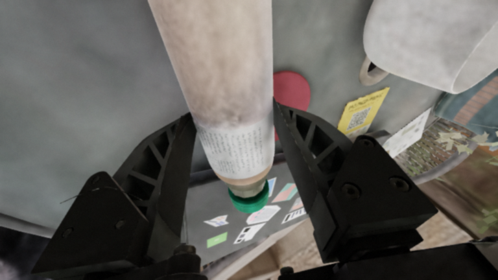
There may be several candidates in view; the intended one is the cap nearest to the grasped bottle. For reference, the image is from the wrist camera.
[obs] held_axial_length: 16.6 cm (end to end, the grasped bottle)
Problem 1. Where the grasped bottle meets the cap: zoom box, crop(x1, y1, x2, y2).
crop(170, 100, 350, 280)
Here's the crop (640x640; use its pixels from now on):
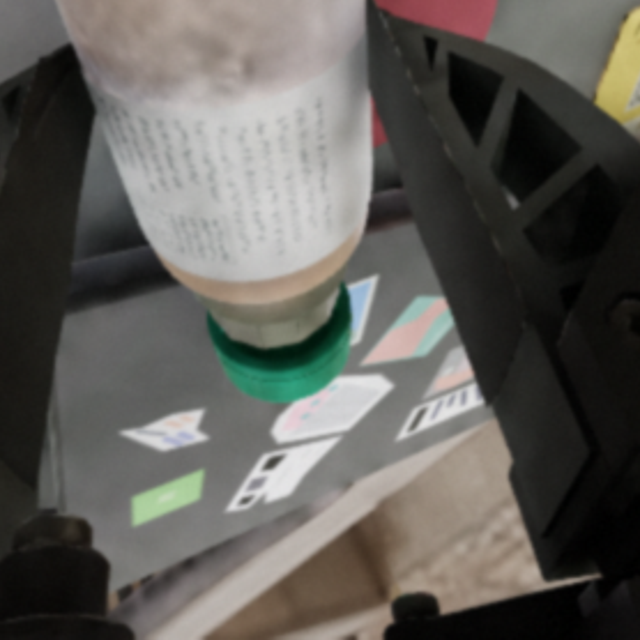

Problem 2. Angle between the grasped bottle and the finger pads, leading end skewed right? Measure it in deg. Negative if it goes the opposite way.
+1.1

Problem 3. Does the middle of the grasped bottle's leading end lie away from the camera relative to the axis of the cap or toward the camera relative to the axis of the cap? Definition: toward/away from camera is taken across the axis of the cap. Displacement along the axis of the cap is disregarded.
Toward

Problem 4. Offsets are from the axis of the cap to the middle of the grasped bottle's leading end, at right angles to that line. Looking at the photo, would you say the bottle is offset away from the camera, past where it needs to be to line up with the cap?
No

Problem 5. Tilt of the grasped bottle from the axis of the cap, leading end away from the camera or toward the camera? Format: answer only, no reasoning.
Away

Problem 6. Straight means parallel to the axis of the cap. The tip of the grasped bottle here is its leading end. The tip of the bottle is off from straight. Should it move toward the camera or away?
toward
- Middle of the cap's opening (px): (278, 306)
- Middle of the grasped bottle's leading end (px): (273, 289)
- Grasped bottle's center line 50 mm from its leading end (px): (246, 152)
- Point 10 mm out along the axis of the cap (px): (274, 283)
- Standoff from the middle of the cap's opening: 11.4 mm
